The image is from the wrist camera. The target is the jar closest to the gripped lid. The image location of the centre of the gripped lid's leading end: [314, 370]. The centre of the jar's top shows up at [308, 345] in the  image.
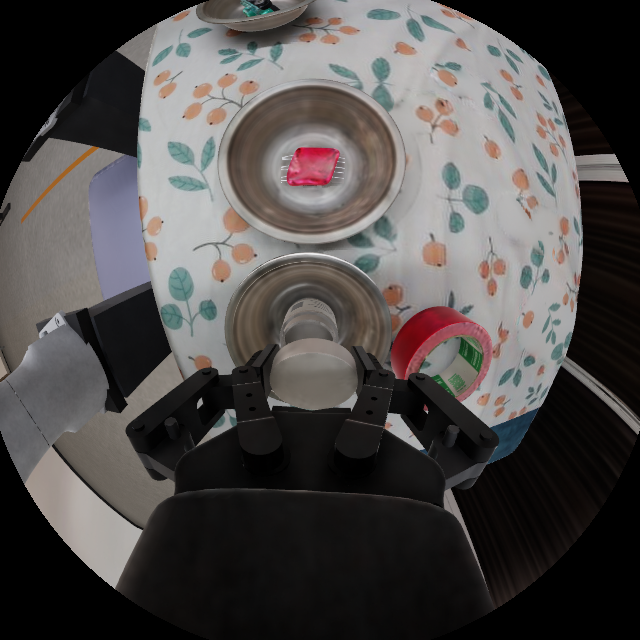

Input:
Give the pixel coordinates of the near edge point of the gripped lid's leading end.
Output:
[315, 337]
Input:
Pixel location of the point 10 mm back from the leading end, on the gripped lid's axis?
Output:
[313, 382]
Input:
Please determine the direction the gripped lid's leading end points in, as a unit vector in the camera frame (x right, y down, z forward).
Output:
[0.01, -0.56, 0.83]
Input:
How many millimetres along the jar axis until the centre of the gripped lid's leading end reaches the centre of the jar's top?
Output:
39 mm
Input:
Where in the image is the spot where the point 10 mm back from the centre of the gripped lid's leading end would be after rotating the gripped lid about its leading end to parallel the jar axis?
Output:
[313, 380]
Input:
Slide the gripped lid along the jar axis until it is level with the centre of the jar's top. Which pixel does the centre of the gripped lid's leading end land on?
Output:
[314, 341]
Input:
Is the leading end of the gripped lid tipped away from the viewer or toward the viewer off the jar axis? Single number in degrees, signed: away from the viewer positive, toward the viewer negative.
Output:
-13
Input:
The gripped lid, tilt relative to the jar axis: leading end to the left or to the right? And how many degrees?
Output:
0 deg
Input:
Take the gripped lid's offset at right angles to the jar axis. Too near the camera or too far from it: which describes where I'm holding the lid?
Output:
Too near the camera.
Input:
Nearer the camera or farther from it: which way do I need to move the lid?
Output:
Farther from it.
